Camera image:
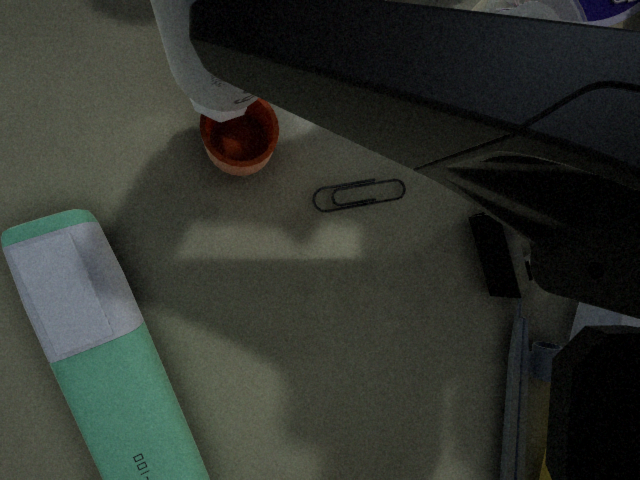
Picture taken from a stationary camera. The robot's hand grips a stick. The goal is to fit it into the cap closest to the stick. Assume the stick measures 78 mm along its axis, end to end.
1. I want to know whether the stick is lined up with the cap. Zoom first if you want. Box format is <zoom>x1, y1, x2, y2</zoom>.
<zoom>110, 0, 360, 250</zoom>
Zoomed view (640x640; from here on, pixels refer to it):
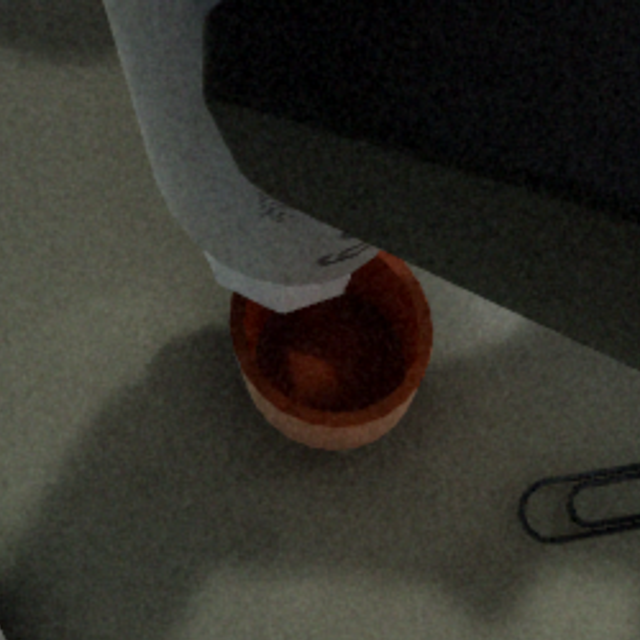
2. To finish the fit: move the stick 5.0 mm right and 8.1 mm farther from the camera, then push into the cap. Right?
Not yet. That move goes the wrong way. Swing the stick's tail end 3° left, pivoting on its bottom. Move the stick 5.0 mm right and 8.1 mm closer to the camera. Then push it straight in.
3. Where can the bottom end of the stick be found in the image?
(280, 227)
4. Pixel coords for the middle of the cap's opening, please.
(333, 327)
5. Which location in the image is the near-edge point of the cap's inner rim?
(336, 413)
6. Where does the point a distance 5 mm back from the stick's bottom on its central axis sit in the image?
(281, 209)
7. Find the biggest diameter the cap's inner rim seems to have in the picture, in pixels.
180 px
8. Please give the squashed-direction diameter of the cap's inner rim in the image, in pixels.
166 px
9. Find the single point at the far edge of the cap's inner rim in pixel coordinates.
(330, 239)
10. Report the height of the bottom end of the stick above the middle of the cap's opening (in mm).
5.8 mm
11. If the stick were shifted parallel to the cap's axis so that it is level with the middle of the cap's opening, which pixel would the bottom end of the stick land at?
(282, 247)
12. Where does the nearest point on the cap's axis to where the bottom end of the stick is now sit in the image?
(334, 311)
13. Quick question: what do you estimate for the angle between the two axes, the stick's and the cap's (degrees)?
4°
